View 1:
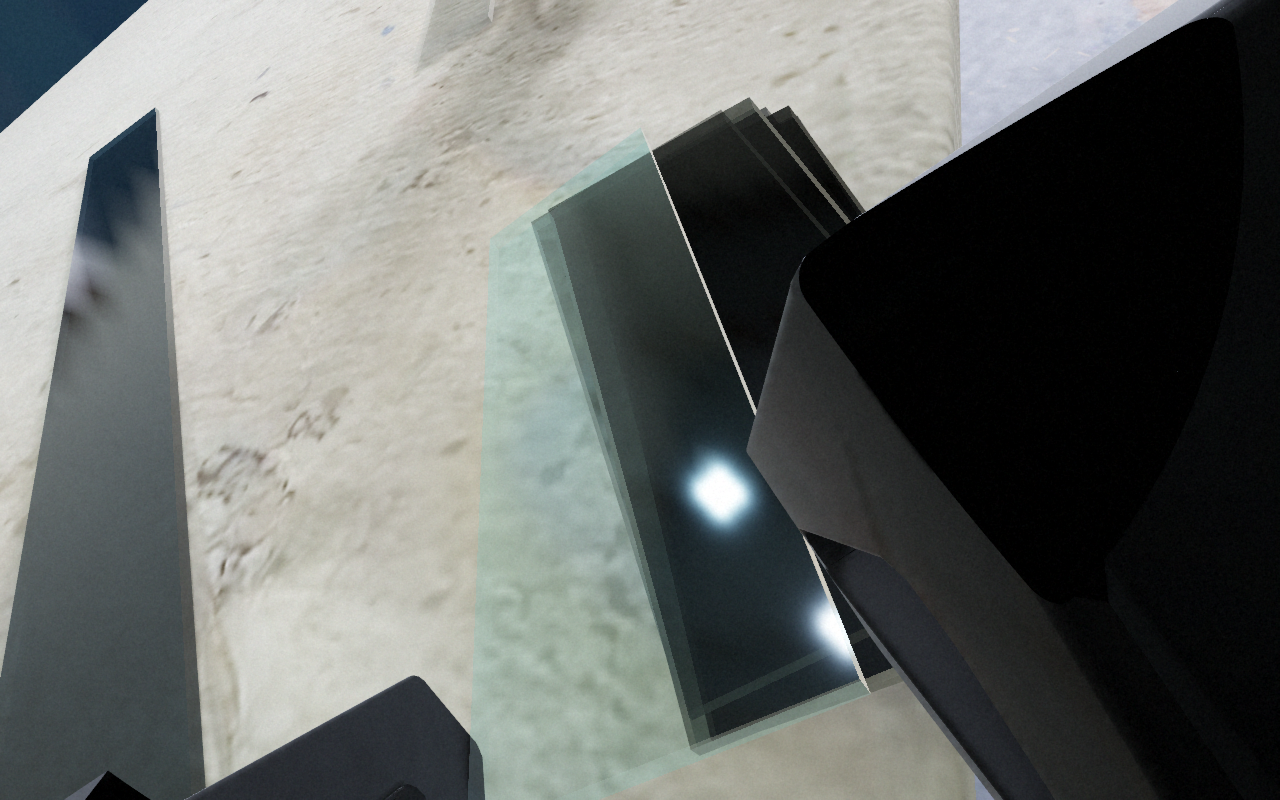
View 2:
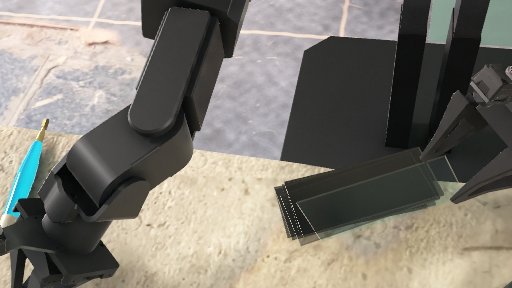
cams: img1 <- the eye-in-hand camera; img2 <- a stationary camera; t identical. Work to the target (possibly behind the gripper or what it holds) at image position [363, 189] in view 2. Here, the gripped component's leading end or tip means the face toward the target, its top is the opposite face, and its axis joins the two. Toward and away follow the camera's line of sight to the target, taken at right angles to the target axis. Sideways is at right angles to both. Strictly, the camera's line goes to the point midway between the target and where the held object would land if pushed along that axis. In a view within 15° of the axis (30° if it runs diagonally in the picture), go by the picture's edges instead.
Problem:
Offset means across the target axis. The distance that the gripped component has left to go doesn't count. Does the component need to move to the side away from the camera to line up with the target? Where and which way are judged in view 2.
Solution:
Yes

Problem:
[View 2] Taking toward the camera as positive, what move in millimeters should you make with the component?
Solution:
-20 mm

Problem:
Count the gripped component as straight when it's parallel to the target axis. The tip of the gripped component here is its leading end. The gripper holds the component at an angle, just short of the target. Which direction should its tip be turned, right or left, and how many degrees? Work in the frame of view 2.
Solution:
Left, 5 degrees

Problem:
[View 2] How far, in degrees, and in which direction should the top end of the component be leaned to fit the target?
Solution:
5° to the right

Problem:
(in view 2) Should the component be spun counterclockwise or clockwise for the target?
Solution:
Counterclockwise

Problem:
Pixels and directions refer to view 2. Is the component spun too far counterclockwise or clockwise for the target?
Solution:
Clockwise

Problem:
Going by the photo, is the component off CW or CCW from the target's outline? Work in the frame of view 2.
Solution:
It's off 2° CW.

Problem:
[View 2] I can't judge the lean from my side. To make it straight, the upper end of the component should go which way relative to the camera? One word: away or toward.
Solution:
away

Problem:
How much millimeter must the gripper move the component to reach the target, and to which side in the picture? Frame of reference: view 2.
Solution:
17 mm to the left

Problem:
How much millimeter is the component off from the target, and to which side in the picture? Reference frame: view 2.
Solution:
17 mm to the right
